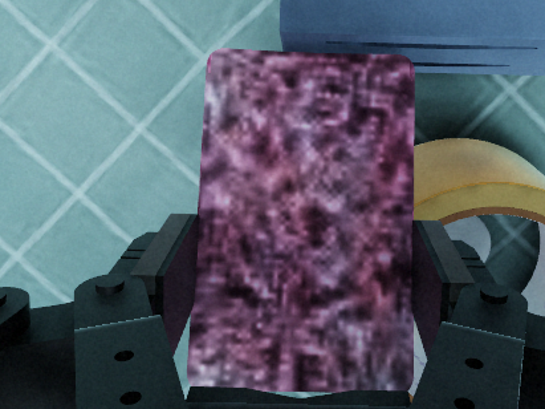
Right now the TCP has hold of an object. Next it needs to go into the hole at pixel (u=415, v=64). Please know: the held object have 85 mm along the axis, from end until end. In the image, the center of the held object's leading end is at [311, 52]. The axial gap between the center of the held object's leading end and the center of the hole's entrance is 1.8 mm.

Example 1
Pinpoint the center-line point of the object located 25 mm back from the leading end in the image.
[308, 145]

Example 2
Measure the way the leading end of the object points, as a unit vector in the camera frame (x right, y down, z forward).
[0.03, -0.98, 0.17]

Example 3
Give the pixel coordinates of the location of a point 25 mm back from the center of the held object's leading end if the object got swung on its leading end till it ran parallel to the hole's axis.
[309, 145]

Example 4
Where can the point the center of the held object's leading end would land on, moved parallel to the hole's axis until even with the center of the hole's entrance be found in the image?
[311, 45]

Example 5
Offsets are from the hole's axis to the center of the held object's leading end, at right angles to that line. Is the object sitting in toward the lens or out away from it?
in

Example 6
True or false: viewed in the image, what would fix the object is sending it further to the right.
True

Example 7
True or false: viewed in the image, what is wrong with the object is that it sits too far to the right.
False

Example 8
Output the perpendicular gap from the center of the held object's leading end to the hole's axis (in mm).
37.5 mm
